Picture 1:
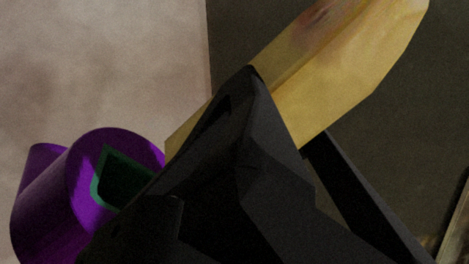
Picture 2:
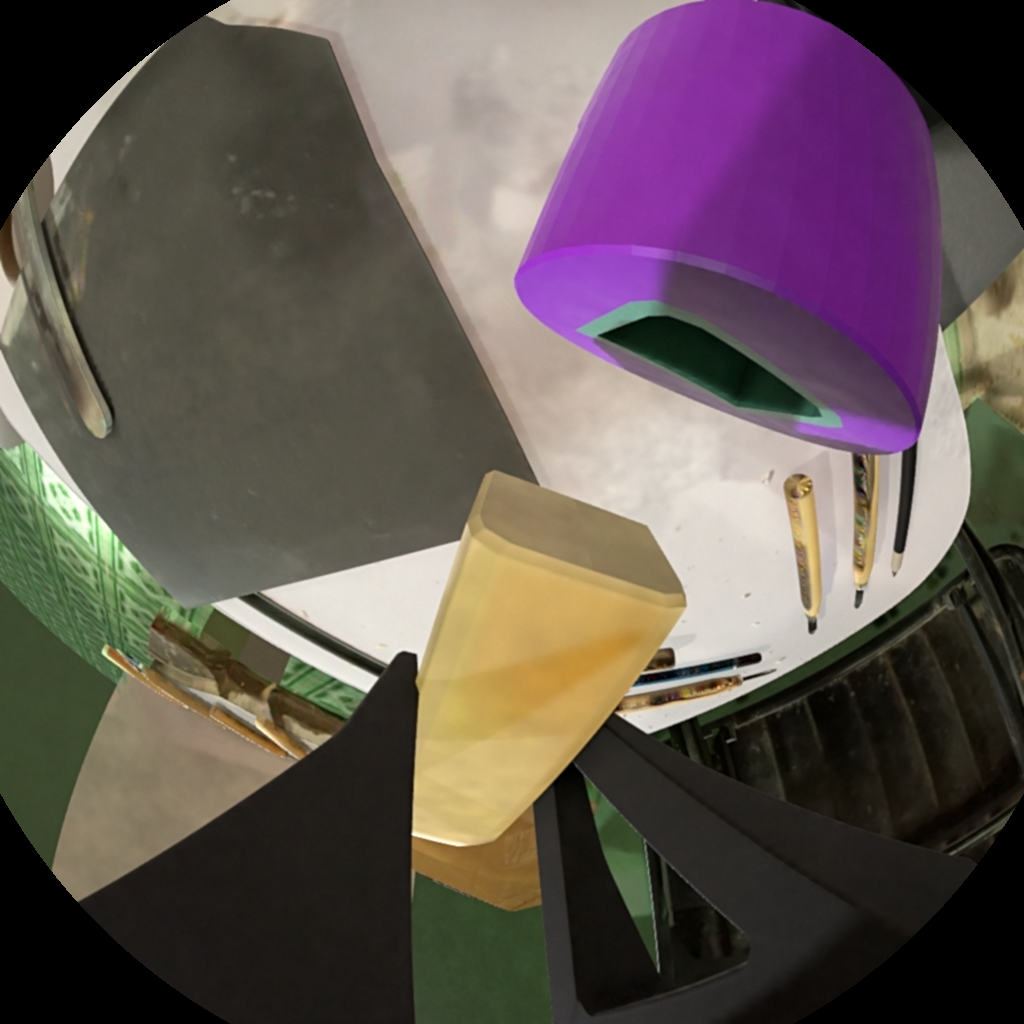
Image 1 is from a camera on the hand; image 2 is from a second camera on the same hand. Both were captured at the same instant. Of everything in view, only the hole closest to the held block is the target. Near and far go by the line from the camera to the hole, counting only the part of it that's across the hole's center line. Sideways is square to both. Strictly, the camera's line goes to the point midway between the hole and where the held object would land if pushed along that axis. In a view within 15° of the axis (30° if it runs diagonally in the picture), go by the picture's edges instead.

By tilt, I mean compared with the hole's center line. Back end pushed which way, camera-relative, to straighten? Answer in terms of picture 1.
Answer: Toward the camera.
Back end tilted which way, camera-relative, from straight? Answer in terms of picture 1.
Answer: Away from the camera.
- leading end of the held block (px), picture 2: (582, 529)
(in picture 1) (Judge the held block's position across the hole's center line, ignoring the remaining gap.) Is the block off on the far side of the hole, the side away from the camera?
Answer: Yes
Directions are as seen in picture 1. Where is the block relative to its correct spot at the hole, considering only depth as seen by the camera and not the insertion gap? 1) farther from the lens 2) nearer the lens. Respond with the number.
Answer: 1
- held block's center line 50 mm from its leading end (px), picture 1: (287, 97)
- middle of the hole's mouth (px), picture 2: (712, 370)
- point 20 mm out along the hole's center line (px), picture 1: (161, 166)
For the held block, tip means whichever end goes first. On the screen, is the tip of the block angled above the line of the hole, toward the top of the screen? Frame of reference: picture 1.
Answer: No
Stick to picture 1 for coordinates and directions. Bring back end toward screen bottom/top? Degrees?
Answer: Toward screen bottom, 4.6°
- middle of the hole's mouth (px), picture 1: (131, 188)
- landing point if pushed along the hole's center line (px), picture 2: (656, 333)
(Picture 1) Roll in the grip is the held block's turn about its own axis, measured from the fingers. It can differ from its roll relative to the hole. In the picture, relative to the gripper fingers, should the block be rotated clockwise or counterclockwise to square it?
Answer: It should be rotated clockwise.
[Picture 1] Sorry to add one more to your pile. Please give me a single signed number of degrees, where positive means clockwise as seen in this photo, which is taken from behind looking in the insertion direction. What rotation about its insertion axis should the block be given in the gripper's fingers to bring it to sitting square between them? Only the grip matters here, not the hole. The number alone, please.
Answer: 8.8
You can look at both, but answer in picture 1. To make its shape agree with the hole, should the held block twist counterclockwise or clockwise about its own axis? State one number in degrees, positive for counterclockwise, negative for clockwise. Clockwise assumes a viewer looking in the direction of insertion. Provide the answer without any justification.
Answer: -6.9
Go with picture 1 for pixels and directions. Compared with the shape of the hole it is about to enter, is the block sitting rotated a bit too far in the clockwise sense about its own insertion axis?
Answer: No
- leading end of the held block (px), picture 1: (192, 178)
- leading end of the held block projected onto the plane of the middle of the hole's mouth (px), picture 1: (152, 205)
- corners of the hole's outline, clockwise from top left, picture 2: (596, 335), (667, 308), (835, 421), (735, 406)
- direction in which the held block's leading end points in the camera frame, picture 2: [0.33, -0.87, -0.37]
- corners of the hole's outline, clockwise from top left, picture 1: (108, 150), (164, 182), (154, 228), (94, 196)
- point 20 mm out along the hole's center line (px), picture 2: (661, 506)
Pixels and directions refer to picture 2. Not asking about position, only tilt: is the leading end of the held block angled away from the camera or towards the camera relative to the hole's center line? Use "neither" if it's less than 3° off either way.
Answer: towards
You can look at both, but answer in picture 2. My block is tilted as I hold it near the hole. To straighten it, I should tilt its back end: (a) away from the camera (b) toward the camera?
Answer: b
